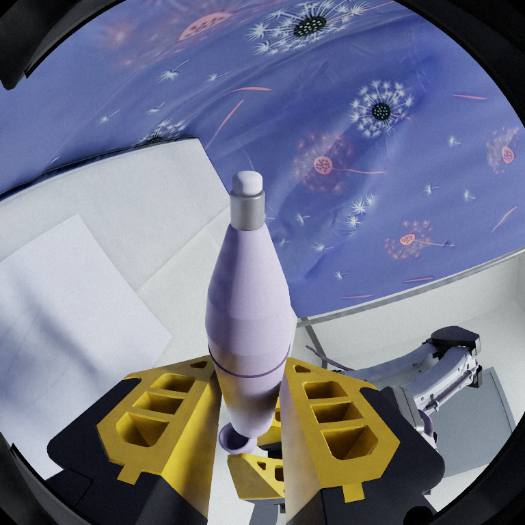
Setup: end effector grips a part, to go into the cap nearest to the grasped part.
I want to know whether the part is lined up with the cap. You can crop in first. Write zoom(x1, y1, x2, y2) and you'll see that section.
zoom(140, 340, 290, 490)
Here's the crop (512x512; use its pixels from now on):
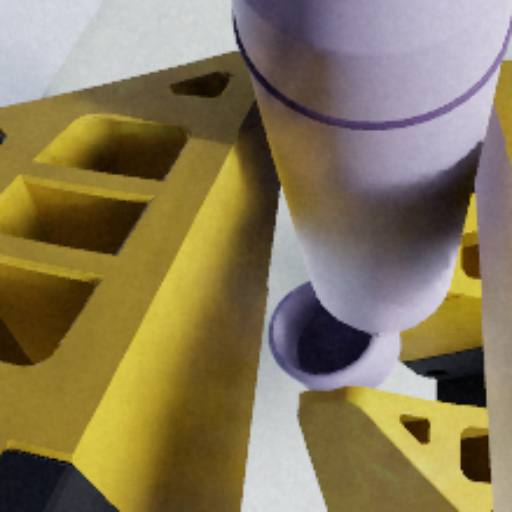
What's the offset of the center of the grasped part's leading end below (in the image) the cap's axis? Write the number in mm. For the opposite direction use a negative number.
-4
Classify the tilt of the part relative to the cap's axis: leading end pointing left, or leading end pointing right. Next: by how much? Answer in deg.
Left, 16°
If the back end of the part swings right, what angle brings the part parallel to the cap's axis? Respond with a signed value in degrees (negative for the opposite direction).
-16
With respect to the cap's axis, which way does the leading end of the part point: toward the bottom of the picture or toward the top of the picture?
Up
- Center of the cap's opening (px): [322, 327]
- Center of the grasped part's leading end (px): [382, 291]
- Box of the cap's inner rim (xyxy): [273, 281, 374, 374]
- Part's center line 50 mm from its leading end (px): [378, 189]
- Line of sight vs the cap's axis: 27°
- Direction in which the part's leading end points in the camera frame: [-0.03, 0.79, 0.61]
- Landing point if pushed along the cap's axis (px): [390, 301]
